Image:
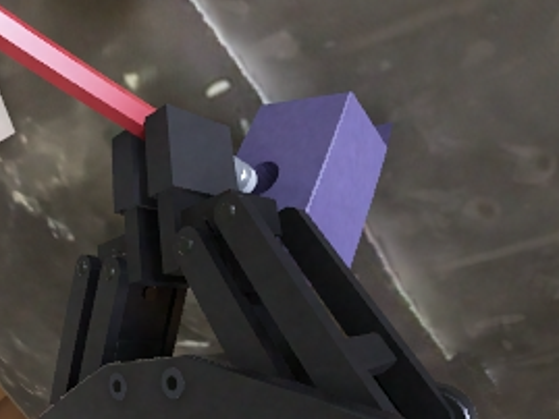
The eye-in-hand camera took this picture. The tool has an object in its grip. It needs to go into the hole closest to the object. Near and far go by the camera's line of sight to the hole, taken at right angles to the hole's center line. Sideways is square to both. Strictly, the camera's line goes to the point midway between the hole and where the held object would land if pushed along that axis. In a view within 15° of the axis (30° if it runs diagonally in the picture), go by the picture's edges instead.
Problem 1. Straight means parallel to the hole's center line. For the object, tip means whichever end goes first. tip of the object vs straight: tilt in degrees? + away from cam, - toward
+2°
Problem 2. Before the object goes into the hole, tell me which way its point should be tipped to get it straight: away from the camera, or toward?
Toward
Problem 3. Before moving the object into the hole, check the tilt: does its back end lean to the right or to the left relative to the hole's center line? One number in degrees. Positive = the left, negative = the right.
+13
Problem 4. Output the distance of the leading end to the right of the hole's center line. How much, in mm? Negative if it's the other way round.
-3.0
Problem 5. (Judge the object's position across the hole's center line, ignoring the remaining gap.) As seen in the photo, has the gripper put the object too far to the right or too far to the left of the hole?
It has put it too far to the left.
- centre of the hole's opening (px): (260, 178)
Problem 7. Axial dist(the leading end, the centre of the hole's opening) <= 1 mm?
yes
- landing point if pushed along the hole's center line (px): (250, 185)
